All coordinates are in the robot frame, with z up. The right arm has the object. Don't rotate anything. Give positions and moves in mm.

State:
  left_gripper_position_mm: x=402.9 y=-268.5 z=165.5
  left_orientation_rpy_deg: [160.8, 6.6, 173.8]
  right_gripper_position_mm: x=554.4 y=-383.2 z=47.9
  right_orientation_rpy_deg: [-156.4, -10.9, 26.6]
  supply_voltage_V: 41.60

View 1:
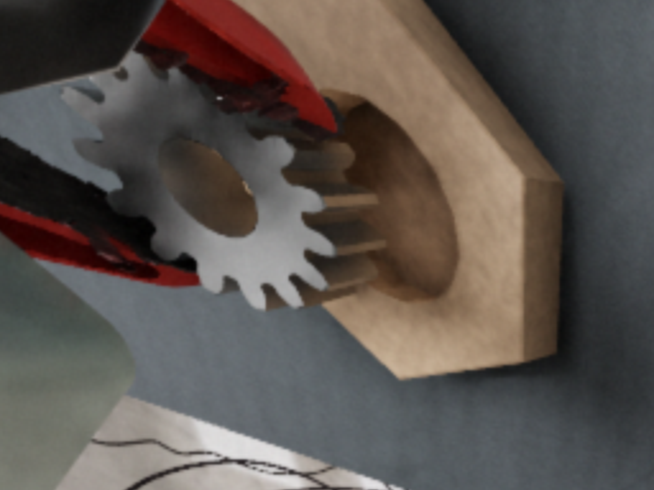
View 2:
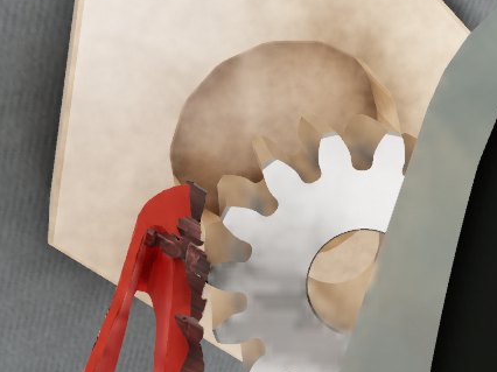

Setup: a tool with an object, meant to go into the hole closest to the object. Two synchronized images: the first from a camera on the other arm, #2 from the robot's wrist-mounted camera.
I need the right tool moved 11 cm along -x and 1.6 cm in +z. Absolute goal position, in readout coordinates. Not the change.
x=444.4 y=-383.2 z=63.9
